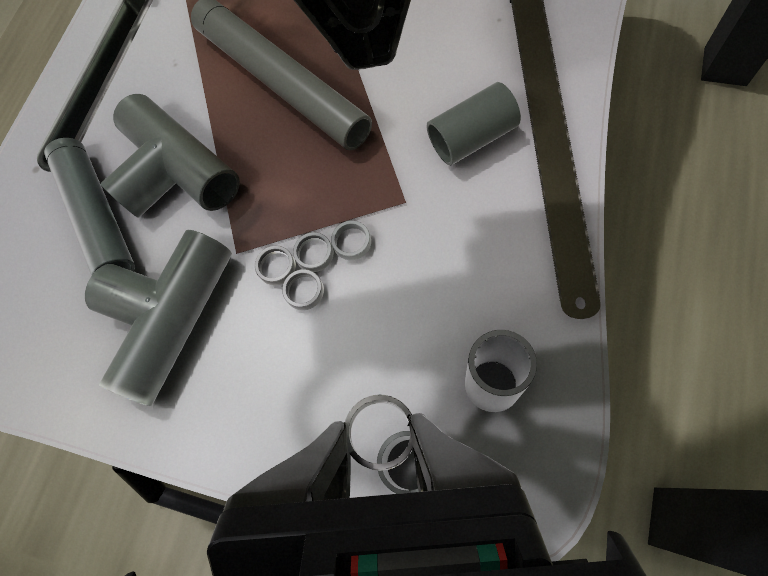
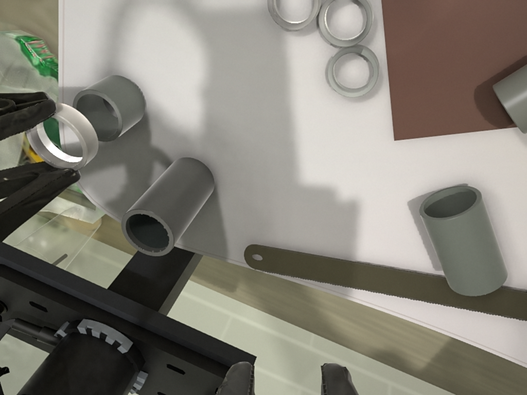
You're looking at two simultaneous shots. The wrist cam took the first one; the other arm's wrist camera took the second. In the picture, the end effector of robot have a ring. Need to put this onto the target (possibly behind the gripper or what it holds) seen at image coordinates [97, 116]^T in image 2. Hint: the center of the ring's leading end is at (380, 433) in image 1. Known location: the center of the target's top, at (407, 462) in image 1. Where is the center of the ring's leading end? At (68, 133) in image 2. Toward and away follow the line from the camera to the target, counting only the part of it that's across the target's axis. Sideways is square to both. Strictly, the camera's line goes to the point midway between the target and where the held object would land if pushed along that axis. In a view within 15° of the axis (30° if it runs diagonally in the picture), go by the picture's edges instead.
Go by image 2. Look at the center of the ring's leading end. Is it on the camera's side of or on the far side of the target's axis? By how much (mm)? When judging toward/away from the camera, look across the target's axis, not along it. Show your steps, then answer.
Leading end at (68, 133), target at (97, 116)
Gap along the axis ≈ 32.0 mm
Pushed straight on, it lands at (112, 104)
Its miss has a component of 20.0 px towards the camera
Scale that way ≈ 1.67 px/mm
Offset = 20.0 / 1.67 = 12.0 mm
=> Camera's side, 12.0 mm
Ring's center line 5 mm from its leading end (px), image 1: (379, 432)
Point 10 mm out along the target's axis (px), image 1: (405, 461)
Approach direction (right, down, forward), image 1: [0.11, 0.34, 0.94]
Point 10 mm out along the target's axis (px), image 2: (84, 125)
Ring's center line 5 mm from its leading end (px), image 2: (60, 139)
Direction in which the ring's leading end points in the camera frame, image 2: [0.27, -0.58, 0.77]
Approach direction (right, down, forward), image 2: [0.27, -0.52, 0.81]
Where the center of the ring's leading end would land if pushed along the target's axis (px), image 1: (389, 439)
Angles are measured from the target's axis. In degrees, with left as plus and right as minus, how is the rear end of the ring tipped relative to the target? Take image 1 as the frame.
-4°
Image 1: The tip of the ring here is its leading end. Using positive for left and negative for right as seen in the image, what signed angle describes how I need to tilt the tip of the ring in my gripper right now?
-4°
